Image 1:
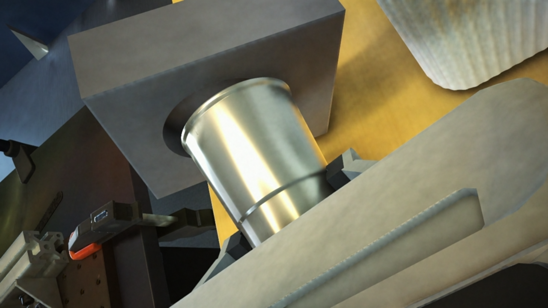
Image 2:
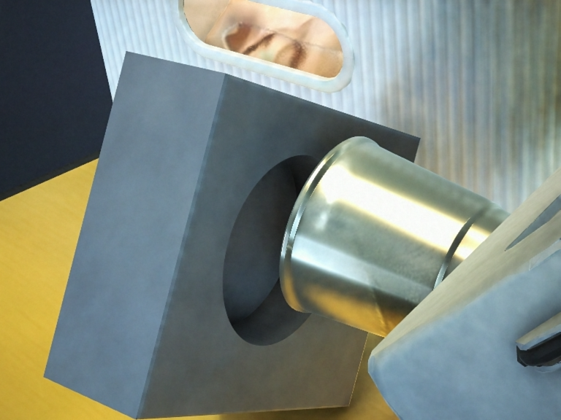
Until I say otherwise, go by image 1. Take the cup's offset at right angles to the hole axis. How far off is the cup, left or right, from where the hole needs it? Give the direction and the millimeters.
8.3 mm right
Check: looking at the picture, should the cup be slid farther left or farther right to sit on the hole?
Farther left
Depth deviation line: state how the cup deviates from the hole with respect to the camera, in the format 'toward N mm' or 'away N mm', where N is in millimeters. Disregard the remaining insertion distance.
toward 12.2 mm
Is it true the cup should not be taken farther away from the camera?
No
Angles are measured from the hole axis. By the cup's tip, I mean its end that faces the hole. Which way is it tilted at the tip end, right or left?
left
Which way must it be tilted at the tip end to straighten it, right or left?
right
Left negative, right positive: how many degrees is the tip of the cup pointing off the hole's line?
-5°
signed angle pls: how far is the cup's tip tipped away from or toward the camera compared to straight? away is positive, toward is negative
-6°
